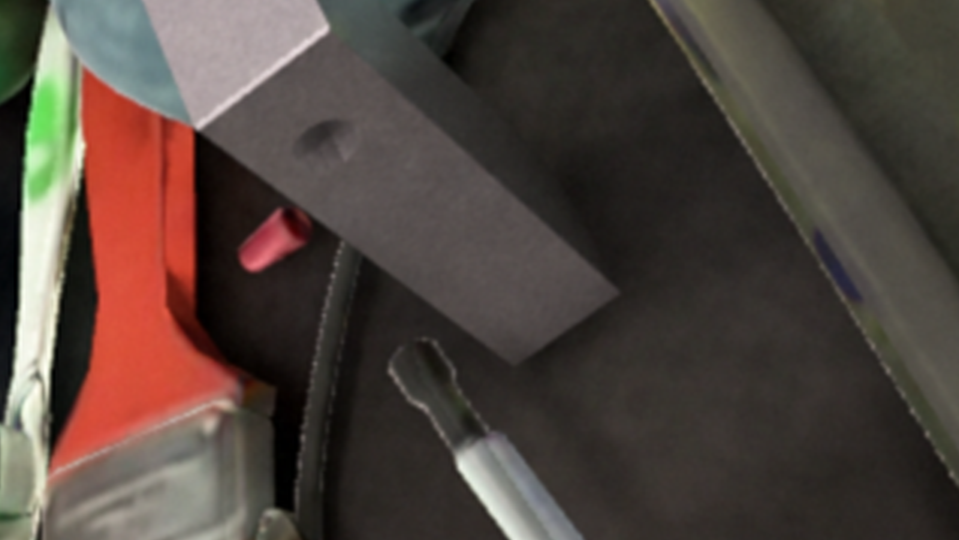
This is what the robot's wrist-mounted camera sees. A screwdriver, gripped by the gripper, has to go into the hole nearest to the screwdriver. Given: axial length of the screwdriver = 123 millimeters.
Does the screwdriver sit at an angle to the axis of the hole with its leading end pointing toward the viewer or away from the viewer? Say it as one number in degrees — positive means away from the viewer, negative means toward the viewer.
-8.6
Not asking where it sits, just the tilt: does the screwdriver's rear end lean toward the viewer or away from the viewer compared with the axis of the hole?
Away
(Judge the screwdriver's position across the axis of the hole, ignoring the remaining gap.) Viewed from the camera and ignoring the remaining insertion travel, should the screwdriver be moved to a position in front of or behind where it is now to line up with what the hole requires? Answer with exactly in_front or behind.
in_front
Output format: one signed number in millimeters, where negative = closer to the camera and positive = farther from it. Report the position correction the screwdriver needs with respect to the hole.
-9.3
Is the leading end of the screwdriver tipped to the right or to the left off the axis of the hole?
Left
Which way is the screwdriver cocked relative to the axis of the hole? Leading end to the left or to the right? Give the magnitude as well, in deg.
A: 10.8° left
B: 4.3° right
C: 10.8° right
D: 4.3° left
A
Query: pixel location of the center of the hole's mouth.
(325, 146)
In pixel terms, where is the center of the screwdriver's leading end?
(409, 352)
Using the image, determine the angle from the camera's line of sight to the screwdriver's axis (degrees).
65.5°
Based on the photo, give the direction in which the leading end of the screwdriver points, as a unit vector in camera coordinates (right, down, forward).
[-0.55, -0.69, 0.48]
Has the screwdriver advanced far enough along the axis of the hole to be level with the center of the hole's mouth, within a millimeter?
No
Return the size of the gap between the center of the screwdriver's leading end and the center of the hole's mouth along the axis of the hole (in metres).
0.0250 m
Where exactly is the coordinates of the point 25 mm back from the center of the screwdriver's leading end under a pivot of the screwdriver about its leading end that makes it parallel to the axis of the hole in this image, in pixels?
(493, 534)
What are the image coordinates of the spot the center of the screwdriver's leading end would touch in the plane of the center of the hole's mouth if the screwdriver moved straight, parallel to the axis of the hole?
(337, 196)
